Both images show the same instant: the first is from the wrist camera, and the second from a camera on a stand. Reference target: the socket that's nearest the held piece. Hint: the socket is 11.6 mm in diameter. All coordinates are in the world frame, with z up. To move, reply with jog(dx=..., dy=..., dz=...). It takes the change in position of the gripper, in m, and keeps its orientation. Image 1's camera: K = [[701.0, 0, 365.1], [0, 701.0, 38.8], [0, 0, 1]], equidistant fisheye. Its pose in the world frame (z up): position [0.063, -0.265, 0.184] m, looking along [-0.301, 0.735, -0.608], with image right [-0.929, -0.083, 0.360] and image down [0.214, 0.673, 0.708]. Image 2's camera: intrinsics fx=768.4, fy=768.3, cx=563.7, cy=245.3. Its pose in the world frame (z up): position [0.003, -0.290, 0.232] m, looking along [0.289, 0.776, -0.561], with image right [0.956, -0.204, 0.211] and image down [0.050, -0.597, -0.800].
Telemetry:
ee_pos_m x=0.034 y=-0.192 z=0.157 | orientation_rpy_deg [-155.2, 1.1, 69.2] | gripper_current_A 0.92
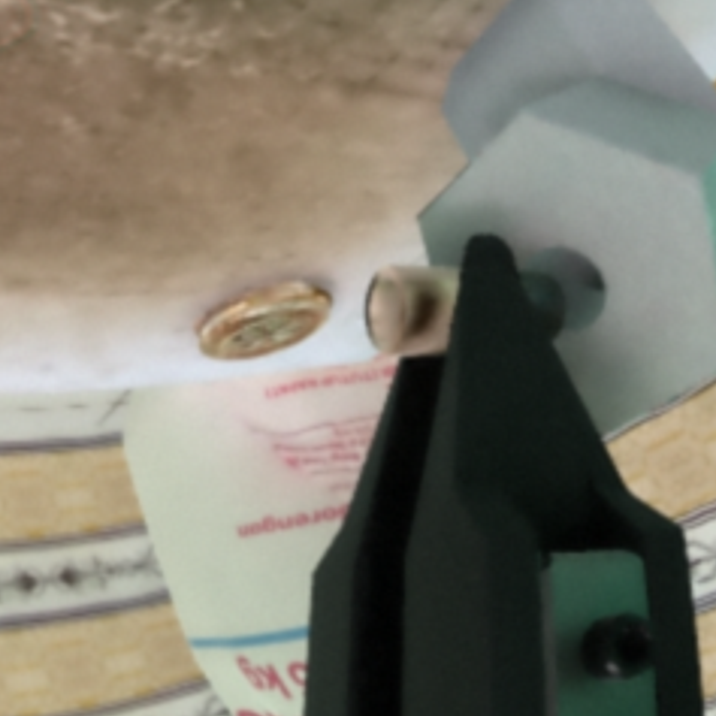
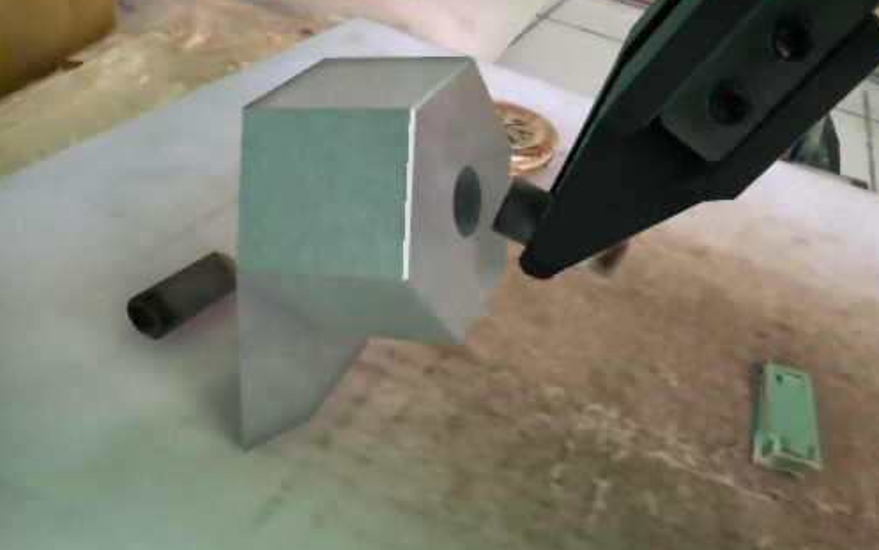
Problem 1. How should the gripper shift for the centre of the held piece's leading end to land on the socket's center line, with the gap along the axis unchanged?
jog(dx=0.000, dy=0.000, dz=0.000)
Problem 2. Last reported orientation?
[-155.2, 1.1, 69.2]
